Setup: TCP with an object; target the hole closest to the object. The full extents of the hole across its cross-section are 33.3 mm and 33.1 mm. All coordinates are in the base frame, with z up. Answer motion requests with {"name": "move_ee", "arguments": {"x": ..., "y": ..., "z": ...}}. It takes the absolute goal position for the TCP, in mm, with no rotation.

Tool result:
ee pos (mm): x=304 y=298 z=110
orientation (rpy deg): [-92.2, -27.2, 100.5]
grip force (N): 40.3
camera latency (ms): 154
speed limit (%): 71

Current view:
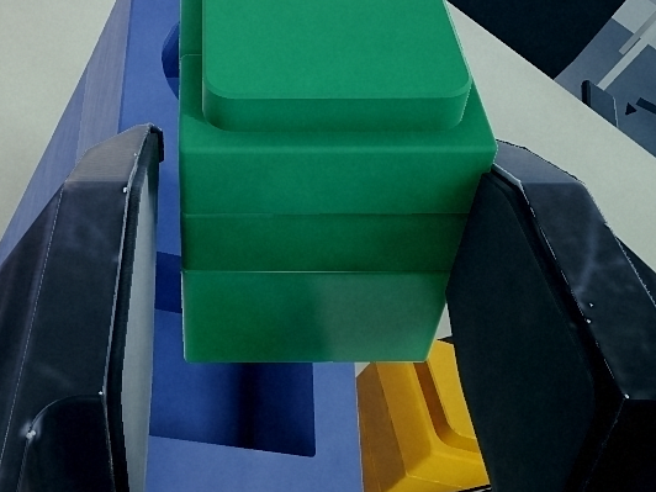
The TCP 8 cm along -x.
{"name": "move_ee", "arguments": {"x": 224, "y": 298, "z": 110}}
